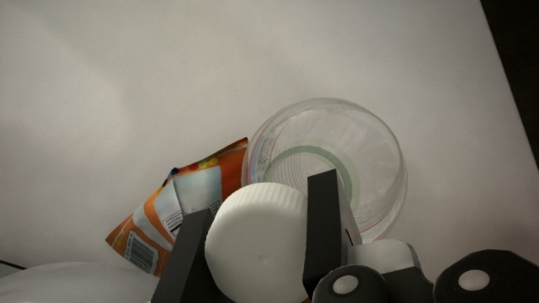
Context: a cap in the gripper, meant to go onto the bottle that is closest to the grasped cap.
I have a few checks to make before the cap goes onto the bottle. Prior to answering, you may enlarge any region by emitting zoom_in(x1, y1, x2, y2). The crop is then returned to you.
zoom_in(160, 60, 400, 300)
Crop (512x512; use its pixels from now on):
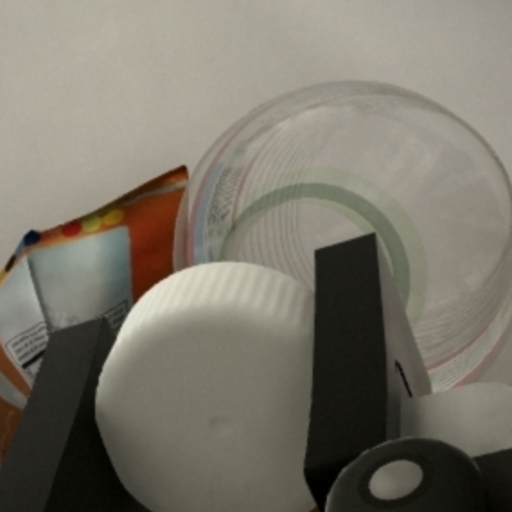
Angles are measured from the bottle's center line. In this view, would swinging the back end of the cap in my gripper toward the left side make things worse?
No
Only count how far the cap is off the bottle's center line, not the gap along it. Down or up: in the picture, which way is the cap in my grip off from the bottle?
down
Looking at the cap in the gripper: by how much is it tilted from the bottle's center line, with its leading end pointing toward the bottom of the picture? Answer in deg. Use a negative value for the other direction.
-14.9
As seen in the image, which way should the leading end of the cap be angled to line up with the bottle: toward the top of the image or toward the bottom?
bottom
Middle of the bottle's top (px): [310, 280]
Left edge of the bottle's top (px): [215, 278]
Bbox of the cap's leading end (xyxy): [113, 262, 358, 485]
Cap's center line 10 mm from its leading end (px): [222, 420]
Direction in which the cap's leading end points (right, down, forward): [0.13, -0.29, 0.95]
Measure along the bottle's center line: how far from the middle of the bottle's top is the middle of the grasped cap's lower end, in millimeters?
Unclear when looking along the axis: probably 32 to 49 mm. A side view would settle it.
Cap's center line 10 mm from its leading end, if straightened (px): [212, 396]
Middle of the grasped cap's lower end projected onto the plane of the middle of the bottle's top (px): [294, 326]
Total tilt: 15.9°
